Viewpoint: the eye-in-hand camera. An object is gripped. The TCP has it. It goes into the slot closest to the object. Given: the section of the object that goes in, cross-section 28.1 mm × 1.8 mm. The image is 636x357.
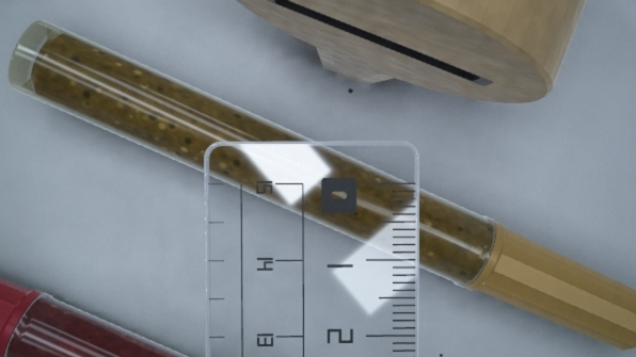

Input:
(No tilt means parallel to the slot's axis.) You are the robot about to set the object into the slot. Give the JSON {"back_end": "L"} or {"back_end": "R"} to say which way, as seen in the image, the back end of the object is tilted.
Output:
{"back_end": "R"}

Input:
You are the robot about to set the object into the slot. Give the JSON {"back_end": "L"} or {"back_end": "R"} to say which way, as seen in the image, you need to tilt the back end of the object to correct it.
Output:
{"back_end": "L"}

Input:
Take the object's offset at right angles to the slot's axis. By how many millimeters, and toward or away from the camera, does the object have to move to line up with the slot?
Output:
8.2 mm away from the camera.

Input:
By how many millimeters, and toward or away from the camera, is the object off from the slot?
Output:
8.2 mm toward the camera.

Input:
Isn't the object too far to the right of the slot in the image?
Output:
No

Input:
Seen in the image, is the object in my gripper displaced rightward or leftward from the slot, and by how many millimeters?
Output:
Leftward, 3.4 mm

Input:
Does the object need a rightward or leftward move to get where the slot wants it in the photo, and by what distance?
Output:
Rightward, 3.4 mm
